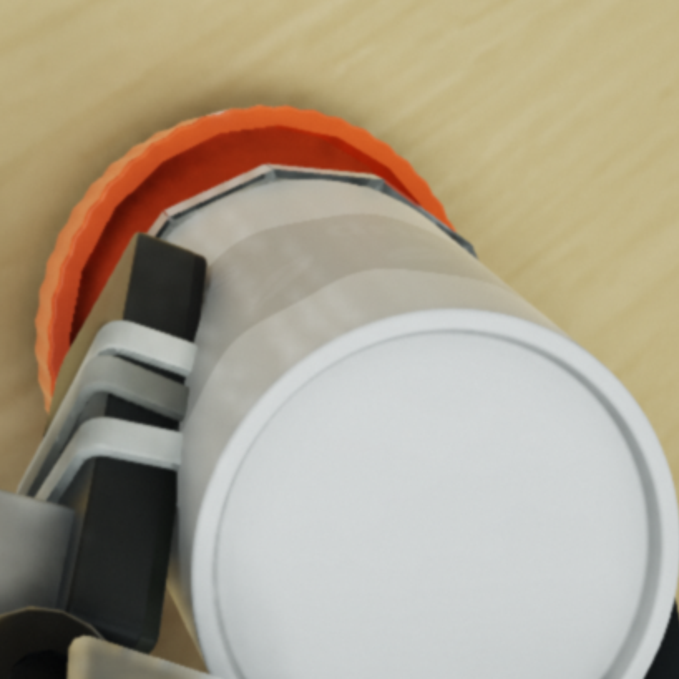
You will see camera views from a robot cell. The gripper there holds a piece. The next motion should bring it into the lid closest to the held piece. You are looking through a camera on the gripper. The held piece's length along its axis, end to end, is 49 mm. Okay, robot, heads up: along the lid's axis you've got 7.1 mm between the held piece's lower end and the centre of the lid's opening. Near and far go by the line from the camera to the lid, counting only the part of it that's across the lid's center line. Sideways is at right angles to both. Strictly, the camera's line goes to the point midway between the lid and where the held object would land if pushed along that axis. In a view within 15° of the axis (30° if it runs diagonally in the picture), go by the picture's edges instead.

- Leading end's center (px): [295, 374]
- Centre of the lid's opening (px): [274, 336]
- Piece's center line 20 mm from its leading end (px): [342, 433]
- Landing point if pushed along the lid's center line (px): [270, 364]
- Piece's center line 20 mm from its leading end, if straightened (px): [381, 408]
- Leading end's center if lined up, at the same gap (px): [299, 345]
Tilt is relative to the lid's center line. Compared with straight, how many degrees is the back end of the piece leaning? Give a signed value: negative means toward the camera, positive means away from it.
-8°
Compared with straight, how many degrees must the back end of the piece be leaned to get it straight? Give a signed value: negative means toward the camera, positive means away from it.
+8°
